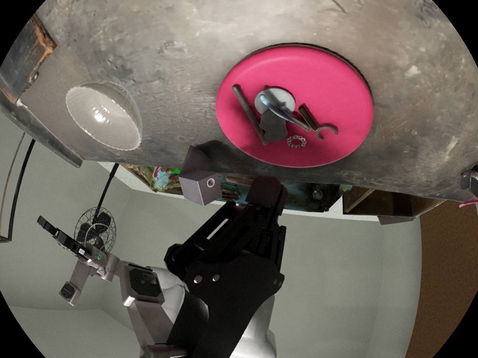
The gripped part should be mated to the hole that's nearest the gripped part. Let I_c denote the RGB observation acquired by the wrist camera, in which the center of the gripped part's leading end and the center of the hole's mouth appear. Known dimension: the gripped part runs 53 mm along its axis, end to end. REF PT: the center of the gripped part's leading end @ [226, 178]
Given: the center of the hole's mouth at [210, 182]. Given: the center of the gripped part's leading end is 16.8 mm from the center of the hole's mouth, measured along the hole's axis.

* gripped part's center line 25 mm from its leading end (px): [248, 182]
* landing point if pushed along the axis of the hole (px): [214, 176]
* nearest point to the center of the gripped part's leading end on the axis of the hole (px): [222, 185]

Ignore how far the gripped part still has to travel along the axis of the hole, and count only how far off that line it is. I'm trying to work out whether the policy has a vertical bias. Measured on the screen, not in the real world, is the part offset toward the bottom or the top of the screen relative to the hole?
Top

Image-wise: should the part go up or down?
Down
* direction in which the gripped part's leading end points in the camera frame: [-0.70, -0.12, 0.70]
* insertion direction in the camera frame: [-0.70, -0.12, 0.70]
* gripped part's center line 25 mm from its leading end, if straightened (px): [248, 181]

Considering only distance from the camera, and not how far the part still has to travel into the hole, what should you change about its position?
Move it closer to the camera

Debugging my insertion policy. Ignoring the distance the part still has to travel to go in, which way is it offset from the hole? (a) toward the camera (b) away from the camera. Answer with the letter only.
b
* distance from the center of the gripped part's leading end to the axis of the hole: 7.2 mm
